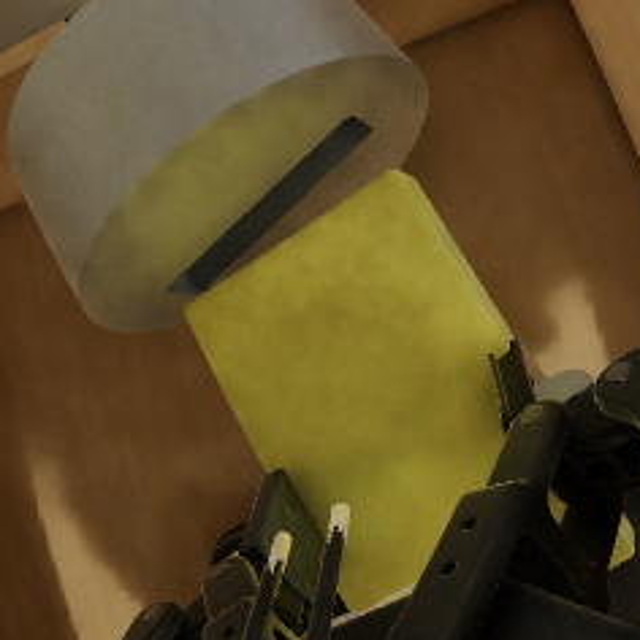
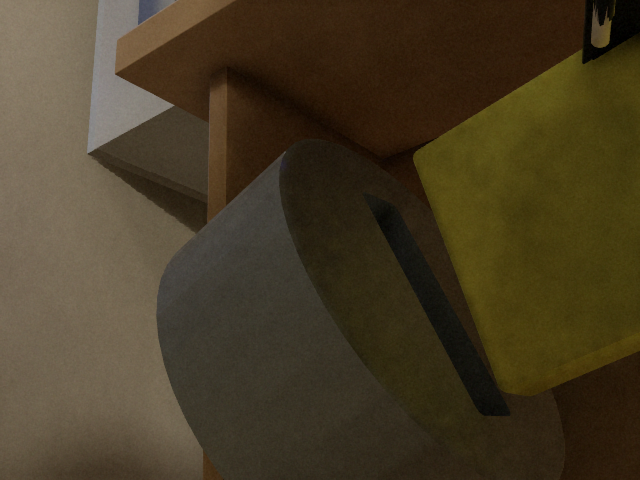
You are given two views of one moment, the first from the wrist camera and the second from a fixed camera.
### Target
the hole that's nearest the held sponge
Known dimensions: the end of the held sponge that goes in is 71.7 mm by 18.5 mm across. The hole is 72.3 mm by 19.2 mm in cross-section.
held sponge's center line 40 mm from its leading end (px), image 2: (603, 199)
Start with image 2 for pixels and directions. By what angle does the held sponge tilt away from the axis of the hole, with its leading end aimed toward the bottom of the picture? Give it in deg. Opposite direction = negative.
-9
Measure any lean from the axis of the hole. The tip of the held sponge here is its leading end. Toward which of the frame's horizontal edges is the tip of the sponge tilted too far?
Toward the top edge
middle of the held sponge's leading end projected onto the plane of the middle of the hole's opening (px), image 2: (432, 296)
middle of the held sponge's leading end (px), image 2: (464, 271)
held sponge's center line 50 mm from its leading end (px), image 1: (388, 406)
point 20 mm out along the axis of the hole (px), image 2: (490, 255)
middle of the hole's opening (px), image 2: (432, 298)
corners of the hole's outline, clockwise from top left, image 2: (359, 189), (395, 204), (513, 417), (480, 415)
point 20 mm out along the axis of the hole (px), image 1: (309, 268)
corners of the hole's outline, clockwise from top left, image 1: (161, 292), (349, 113), (375, 129), (199, 294)
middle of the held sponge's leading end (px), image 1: (294, 242)
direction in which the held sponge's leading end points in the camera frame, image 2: [-0.77, 0.46, 0.44]
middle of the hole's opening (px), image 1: (267, 212)
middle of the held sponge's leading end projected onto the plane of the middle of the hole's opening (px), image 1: (270, 210)
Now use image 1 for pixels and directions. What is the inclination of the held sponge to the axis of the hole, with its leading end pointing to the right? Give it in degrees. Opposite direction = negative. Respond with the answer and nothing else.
8
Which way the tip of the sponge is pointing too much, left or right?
It points too much to the right.
